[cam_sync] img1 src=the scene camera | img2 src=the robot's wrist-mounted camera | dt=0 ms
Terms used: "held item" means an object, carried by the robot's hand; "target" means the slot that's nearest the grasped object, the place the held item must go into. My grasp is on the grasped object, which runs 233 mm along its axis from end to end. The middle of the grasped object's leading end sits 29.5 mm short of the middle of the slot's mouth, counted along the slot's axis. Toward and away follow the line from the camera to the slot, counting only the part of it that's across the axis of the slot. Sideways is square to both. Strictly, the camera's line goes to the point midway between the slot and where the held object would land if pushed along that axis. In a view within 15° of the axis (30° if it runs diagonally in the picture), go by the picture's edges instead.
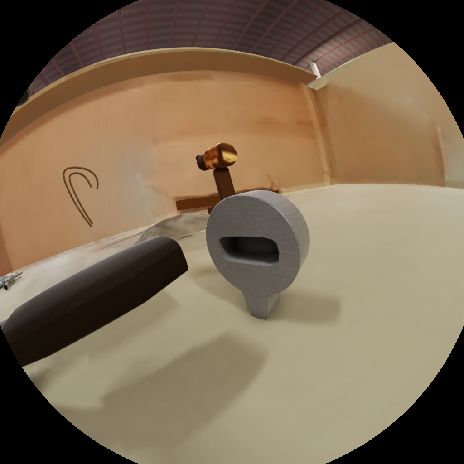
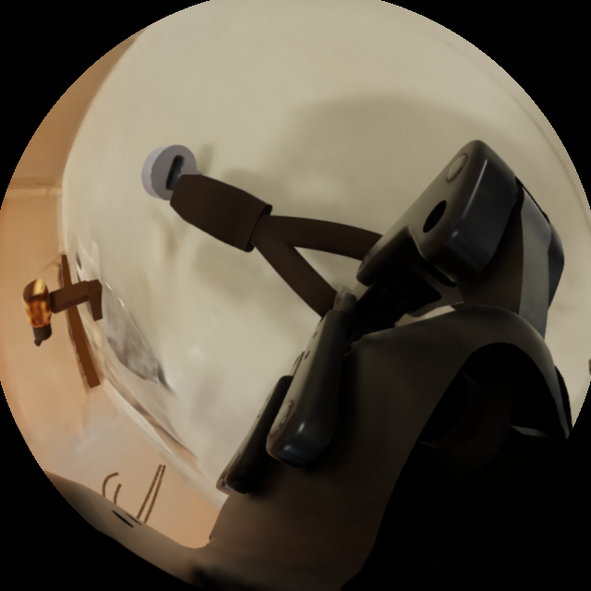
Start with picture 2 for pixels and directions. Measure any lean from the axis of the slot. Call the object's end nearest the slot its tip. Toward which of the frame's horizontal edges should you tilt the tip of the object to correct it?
Toward the bottom edge

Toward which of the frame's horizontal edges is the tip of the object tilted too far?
Toward the top edge

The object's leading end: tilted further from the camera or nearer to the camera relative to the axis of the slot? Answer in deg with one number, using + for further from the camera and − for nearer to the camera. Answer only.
-4

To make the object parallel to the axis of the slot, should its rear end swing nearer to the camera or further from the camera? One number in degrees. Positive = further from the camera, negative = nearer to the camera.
-4

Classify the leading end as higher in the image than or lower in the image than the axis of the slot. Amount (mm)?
lower, 15.7 mm

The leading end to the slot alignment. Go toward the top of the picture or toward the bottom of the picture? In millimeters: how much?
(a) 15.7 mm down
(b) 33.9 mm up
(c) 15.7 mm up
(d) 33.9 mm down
c

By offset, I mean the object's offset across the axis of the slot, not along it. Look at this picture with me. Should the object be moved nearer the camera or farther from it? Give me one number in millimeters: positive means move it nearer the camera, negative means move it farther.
-12.0 mm

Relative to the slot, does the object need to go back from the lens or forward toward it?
Back from the lens, 12.0 mm.
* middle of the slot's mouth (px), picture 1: [245, 250]
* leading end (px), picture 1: [170, 251]
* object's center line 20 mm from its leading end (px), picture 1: [128, 273]
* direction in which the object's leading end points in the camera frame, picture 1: [0.66, -0.38, 0.65]
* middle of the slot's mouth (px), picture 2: [175, 172]
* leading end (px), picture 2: [179, 191]
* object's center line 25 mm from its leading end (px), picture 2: [199, 199]
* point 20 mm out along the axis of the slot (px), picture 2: [187, 173]
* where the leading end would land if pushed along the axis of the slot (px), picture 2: [161, 188]
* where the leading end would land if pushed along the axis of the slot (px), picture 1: [215, 230]
